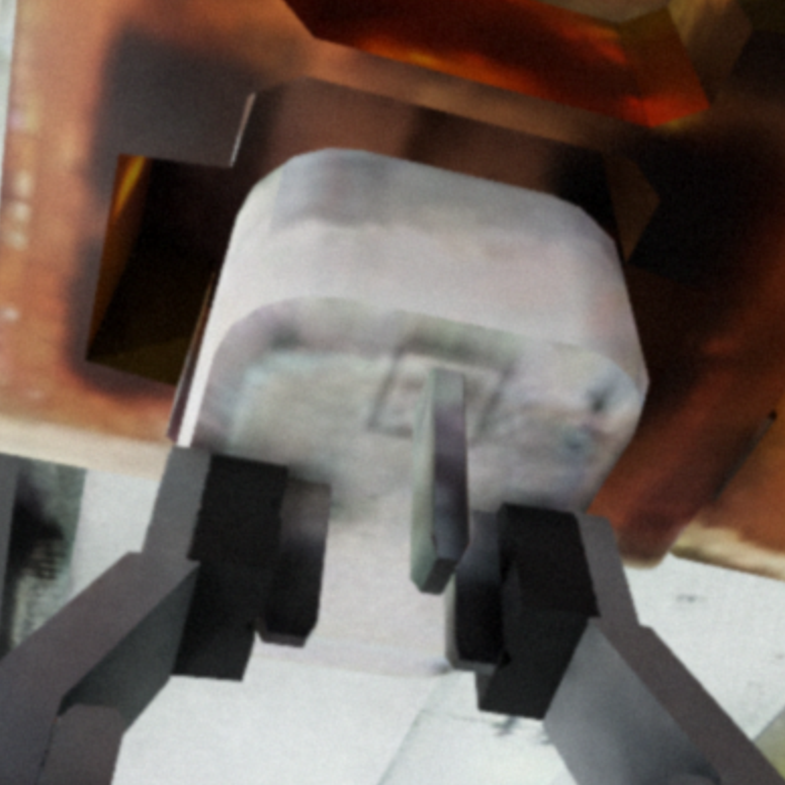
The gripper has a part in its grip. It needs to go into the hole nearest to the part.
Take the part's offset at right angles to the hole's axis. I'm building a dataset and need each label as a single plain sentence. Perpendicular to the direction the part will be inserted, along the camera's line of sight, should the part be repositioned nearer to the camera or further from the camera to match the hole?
It should be repositioned nearer to the camera.
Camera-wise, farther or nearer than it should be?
Farther
